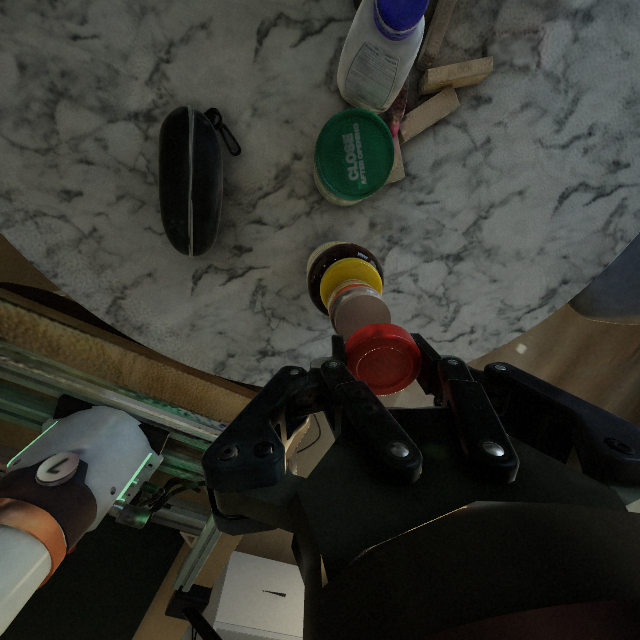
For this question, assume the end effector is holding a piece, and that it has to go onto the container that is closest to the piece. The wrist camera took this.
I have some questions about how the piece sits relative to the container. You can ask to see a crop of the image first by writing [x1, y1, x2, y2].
[300, 270, 440, 410]
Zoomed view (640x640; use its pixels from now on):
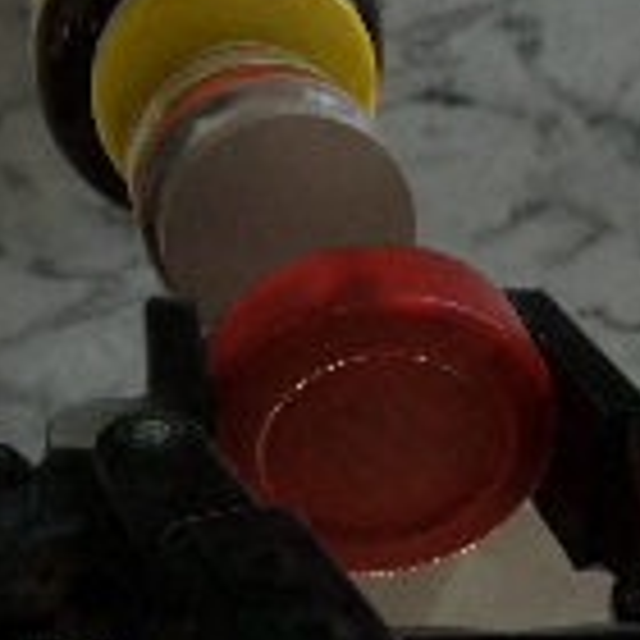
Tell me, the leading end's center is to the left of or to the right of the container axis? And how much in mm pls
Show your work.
Leading end at (358, 383), container at (290, 238)
Gap along the axis ≈ 32.6 mm
Pushed straight on, it lands at (303, 294)
Its miss has a component of 15.7 px right
Scale that way ≈ 6.32 px/mm
Offset = 15.7 / 6.32 = 2.5 mm
Answer: Right, 2.5 mm
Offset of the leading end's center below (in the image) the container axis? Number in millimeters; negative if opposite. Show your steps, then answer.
Leading end at (358, 383), container at (290, 238)
Gap along the axis ≈ 32.6 mm
Pushed straight on, it lands at (303, 294)
Its miss has a component of 56.6 px toward the bottom of the picture
Scale that way ≈ 6.03 px/mm
Offset = 56.6 / 6.03 = 9.4 mm
Answer: 9.4
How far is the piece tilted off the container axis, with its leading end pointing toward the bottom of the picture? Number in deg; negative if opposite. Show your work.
Leading end at (358, 383)
10 mm back along its center line: (372, 433)
If it were straight, that would be at (380, 417)
The difference has a component of 16.1 px toward the bottom of the picture
At about 7.29 px/mm, that's 16.1 / 7.29 = 2.2 mm
Its tail end leans asin(2.2 / 10) = 13° that way, so its leading end points toward the top of the picture
Answer: -13
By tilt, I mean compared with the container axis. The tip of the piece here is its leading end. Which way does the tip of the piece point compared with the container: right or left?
Right
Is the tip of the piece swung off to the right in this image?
Yes.
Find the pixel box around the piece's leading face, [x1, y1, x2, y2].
[192, 242, 528, 505]
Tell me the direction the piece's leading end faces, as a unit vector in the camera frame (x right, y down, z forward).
[0.02, -0.51, 0.86]
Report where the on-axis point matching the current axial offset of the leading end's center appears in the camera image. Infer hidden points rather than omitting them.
(344, 317)
